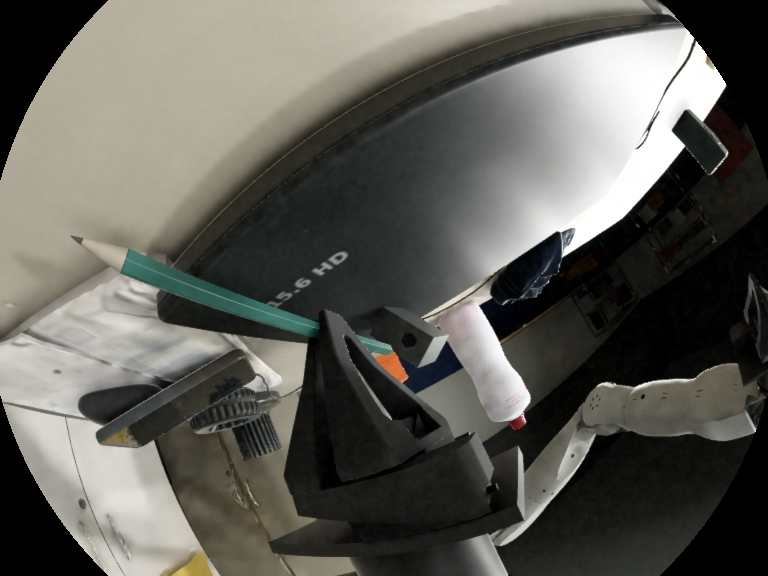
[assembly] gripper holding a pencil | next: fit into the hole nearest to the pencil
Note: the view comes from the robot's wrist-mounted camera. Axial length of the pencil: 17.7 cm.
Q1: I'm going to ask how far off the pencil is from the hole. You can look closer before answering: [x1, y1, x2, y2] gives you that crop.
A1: [350, 300, 450, 400]
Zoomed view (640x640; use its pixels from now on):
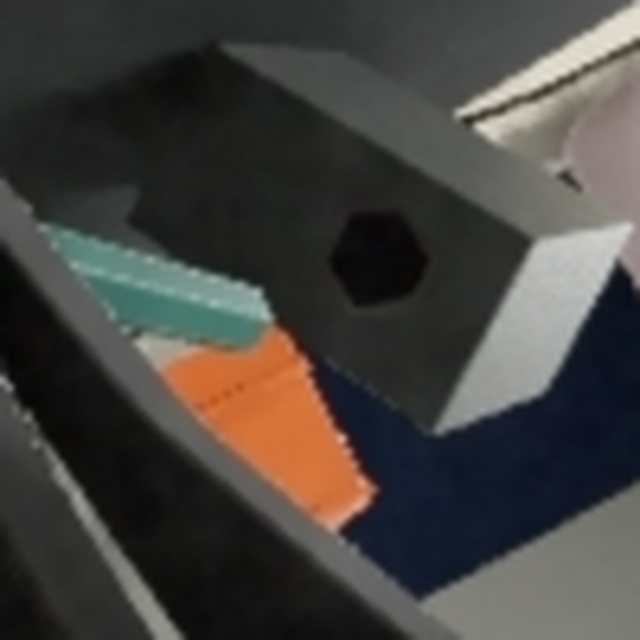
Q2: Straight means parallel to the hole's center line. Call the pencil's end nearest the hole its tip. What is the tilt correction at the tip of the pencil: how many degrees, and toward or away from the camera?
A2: 6° toward the camera
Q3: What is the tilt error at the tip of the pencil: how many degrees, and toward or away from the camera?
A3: 6° away from the camera
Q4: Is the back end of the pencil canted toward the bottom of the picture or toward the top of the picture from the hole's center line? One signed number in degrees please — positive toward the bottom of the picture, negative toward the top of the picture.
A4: -11
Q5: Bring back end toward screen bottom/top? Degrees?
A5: Toward screen bottom, 11°
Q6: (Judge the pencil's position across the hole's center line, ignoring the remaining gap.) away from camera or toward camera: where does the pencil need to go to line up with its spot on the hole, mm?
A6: toward camera, 5.0 mm
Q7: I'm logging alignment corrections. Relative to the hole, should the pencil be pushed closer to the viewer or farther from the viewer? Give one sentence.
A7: It should be pushed closer to the viewer.
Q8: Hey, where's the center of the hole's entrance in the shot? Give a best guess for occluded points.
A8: [377, 261]
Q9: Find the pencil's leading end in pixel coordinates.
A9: [244, 321]
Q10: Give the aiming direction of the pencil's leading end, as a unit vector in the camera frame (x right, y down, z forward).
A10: [0.46, 0.31, 0.83]
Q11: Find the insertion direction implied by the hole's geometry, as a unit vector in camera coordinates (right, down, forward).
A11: [0.52, 0.10, 0.85]
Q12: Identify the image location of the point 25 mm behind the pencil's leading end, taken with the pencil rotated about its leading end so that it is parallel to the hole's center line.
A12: [109, 345]
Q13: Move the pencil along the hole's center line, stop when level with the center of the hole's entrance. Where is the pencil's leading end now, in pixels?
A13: [346, 301]
